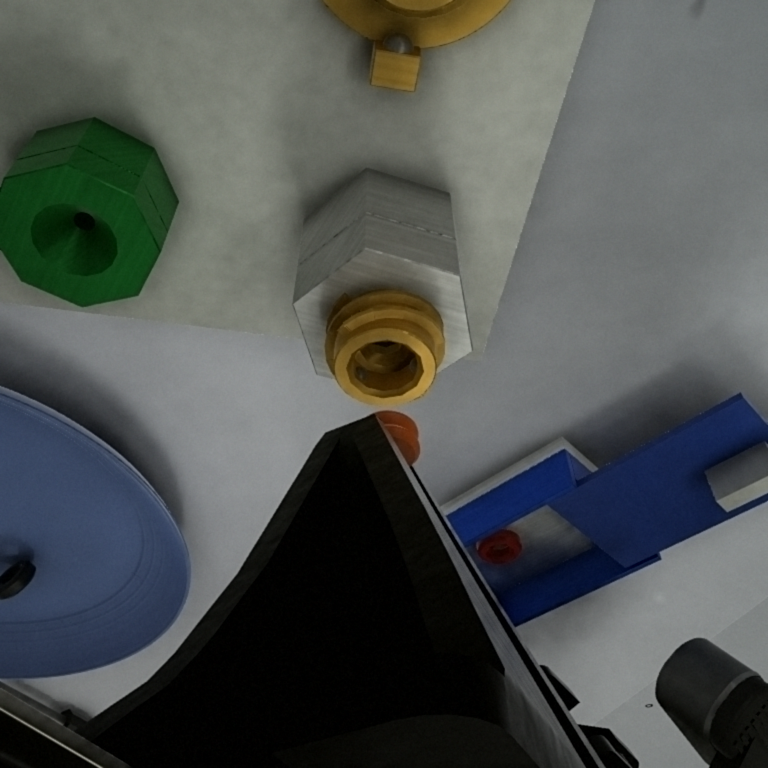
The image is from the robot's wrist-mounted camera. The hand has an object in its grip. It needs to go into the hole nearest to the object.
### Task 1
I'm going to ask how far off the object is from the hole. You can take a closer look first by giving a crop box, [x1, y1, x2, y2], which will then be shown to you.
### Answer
[300, 290, 460, 450]
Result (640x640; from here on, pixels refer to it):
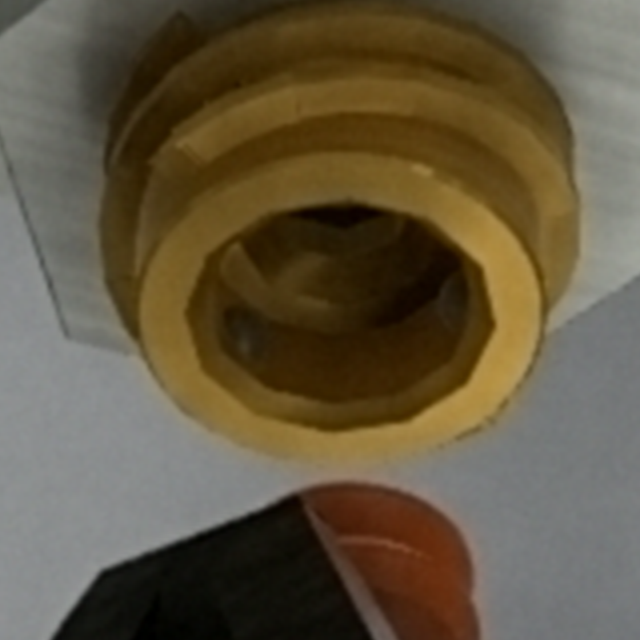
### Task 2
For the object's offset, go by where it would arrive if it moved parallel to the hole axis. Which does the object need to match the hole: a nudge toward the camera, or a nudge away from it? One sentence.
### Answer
It needs a nudge toward the camera.
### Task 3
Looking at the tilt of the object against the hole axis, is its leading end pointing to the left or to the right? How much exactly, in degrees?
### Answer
left, 3 deg
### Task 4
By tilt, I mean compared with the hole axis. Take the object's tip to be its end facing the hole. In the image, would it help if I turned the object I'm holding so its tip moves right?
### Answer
Yes
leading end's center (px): (343, 559)
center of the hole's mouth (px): (340, 318)
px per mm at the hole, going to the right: 20.7
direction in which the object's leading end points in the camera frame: [-0.05, -0.65, 0.76]
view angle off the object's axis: 44 deg
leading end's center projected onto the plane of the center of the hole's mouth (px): (342, 394)
